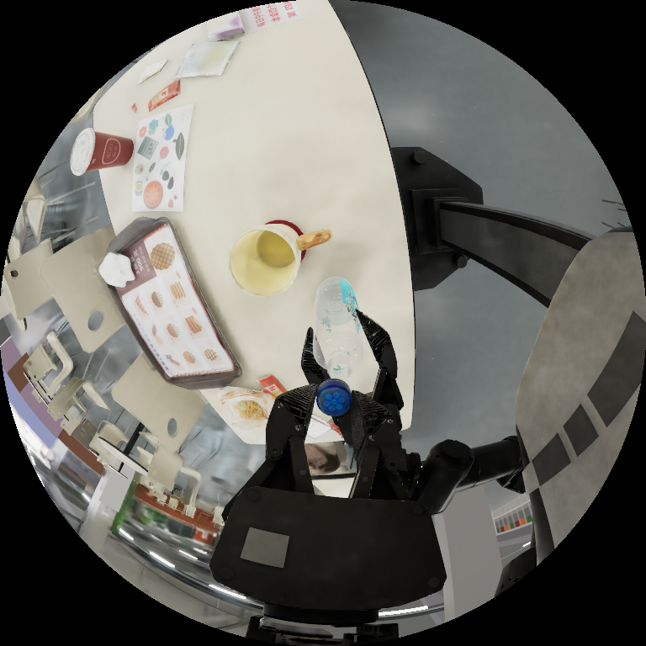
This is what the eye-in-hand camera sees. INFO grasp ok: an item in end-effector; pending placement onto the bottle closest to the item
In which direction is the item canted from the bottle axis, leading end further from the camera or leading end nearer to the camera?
further
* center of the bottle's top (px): (340, 372)
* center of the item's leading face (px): (333, 393)
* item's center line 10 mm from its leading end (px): (334, 398)
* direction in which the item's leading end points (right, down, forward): [0.04, -0.11, 0.99]
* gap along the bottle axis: 29.2 mm
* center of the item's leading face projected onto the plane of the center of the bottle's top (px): (333, 372)
